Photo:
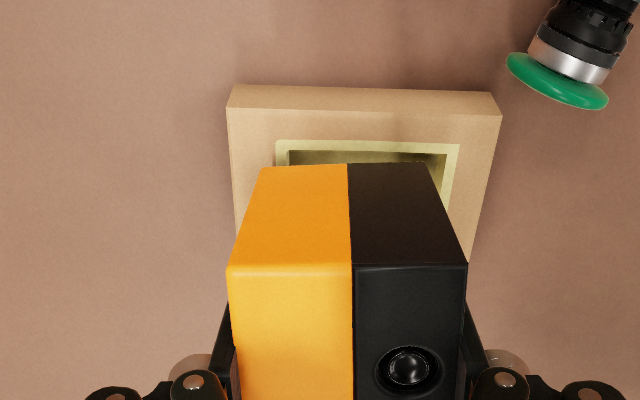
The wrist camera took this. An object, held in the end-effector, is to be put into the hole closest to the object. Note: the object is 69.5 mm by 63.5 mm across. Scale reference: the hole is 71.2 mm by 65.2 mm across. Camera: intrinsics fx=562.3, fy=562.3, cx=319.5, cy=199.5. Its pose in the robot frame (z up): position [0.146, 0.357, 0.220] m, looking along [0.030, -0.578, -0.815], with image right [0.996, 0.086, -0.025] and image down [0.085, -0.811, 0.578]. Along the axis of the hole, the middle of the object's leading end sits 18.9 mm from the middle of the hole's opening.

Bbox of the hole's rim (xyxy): [286, 148, 447, 282]
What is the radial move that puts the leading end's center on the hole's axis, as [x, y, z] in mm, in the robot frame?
[8.0, -3.0, 0.0]
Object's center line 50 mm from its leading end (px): [345, 312]
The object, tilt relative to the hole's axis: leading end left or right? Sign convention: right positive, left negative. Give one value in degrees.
-1
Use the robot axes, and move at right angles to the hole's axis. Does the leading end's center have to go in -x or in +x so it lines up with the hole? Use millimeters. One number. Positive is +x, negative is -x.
+8
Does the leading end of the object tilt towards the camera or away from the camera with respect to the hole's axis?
Away
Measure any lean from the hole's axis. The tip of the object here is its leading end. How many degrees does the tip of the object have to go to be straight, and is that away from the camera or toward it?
11°, toward the camera
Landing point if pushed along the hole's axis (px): [343, 213]
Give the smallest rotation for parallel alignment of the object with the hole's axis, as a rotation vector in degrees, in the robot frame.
[11, 1, 0]
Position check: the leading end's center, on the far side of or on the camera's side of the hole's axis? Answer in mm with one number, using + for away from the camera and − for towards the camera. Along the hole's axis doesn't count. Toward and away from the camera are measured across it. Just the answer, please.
-4
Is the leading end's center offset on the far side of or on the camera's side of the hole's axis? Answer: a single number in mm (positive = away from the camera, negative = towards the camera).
-4
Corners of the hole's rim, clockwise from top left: [286, 148], [447, 153], [424, 282], [288, 277]
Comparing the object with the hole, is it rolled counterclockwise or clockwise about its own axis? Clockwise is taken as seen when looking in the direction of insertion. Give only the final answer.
Counterclockwise
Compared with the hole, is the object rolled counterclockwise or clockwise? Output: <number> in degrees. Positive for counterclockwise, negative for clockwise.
+3
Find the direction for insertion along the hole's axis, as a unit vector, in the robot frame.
[0.00, 0.00, -1.00]
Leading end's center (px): [344, 241]
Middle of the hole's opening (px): [361, 220]
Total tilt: 12°
